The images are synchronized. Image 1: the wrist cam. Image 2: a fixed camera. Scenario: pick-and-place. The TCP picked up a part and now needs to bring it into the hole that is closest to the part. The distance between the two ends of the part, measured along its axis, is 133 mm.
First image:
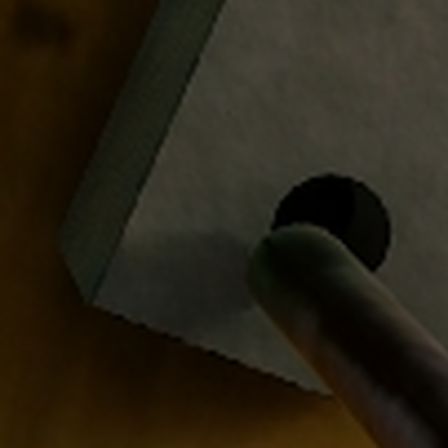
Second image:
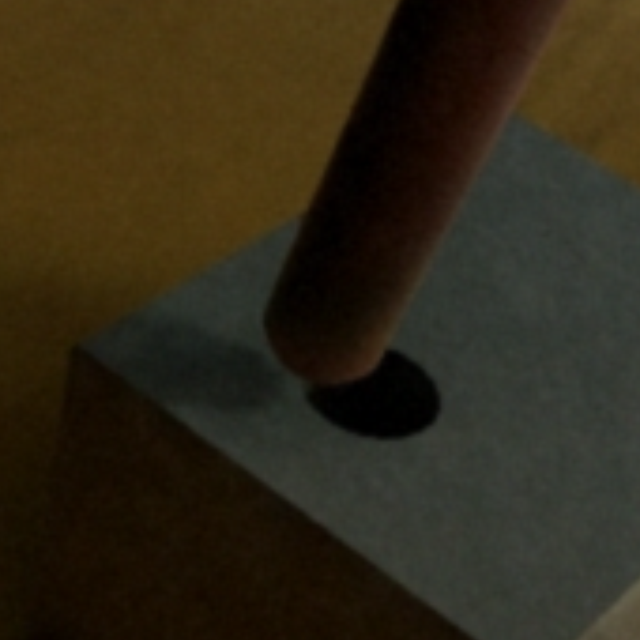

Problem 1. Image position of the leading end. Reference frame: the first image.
(288, 263)

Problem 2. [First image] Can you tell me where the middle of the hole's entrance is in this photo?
(331, 232)

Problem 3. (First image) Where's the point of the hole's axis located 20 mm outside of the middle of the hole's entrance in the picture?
(378, 276)

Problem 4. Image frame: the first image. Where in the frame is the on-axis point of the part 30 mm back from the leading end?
(412, 401)

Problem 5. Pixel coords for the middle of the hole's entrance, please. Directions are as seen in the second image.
(370, 389)

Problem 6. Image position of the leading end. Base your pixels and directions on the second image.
(315, 346)

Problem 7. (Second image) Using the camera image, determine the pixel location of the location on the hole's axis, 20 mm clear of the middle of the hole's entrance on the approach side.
(428, 177)

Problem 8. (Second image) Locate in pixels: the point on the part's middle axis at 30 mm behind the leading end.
(447, 71)

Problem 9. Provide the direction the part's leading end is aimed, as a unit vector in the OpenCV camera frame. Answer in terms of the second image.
[-0.30, 0.60, 0.74]

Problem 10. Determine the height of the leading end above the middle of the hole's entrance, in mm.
3.8 mm

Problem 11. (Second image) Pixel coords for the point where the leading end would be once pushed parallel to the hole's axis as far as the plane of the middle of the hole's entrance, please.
(305, 384)

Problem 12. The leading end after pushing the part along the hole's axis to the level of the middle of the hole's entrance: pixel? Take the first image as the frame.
(281, 254)

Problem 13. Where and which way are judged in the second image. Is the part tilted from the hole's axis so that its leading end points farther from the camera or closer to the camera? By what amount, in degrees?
Farther, 11.2°

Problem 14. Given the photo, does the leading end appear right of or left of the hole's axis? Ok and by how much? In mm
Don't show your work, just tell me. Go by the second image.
Left, 4.8 mm

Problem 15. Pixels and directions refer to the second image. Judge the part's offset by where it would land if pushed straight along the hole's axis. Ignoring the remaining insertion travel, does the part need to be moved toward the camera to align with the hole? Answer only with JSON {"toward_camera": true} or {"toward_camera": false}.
{"toward_camera": false}

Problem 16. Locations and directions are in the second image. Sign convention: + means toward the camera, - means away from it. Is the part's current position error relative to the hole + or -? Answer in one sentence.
The error is +.
